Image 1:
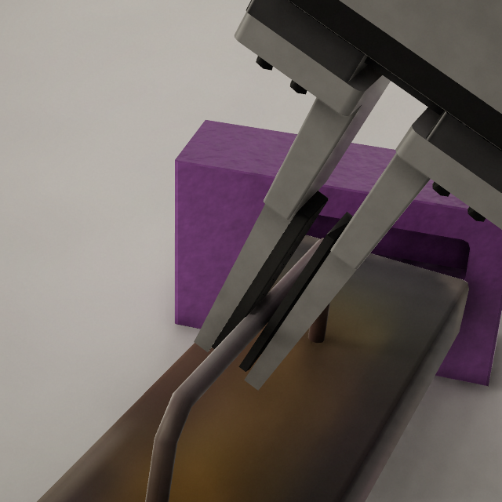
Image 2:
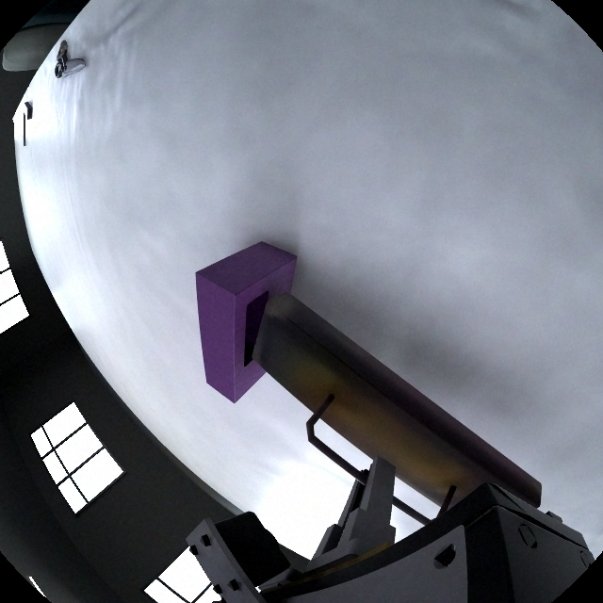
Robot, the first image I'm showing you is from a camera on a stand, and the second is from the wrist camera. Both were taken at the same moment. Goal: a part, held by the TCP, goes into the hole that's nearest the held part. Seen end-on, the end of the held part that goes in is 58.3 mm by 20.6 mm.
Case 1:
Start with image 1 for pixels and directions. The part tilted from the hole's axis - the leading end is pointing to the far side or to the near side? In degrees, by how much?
6.1° to the far side
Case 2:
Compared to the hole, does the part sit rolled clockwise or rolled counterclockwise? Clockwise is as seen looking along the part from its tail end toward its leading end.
Clockwise
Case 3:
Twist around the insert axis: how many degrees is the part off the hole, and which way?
3.0°, clockwise
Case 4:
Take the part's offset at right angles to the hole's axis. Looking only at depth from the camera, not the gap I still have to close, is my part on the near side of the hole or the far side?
It's on the far side.
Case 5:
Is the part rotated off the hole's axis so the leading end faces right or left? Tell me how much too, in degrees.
8.0° right
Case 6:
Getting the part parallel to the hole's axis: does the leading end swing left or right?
Left
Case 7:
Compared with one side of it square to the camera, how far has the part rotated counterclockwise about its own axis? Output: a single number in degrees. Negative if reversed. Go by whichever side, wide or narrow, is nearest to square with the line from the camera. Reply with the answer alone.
23.1
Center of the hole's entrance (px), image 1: [374, 255]
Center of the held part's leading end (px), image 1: [379, 282]
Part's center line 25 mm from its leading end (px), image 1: [356, 312]
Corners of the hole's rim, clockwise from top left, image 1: [286, 209], [471, 241], [461, 301], [283, 268]
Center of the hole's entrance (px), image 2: [255, 331]
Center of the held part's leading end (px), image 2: [267, 326]
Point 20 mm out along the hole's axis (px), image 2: [278, 345]
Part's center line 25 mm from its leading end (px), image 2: [293, 348]
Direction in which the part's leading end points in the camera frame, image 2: [-0.75, -0.56, 0.35]
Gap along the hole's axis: 4.9 mm
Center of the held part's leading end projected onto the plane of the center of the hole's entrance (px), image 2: [261, 322]
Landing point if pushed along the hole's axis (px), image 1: [382, 274]
